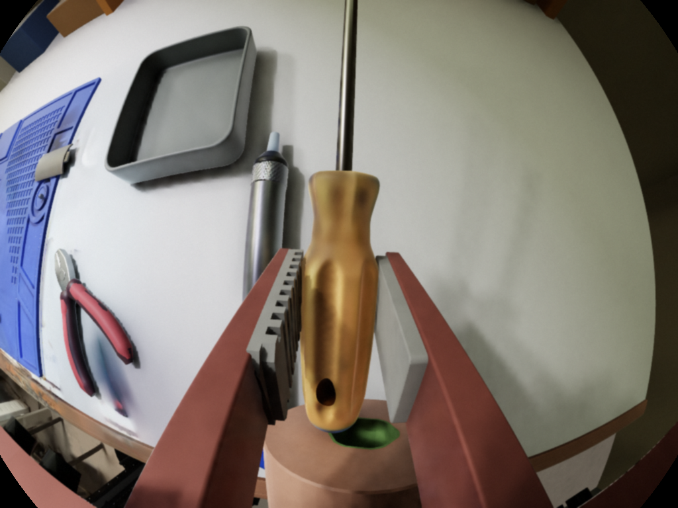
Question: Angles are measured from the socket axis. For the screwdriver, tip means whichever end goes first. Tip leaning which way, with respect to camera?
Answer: Away from the camera.
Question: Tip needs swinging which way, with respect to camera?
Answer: Toward the camera.
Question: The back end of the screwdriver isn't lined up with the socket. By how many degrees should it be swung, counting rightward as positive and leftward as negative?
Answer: -2°
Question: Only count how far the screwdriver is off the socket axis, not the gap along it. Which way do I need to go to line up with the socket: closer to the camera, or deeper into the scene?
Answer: Closer to the camera.
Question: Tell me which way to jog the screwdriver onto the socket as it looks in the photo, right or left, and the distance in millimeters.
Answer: Right, 10.3 millimeters
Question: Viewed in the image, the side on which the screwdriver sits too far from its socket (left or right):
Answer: Left
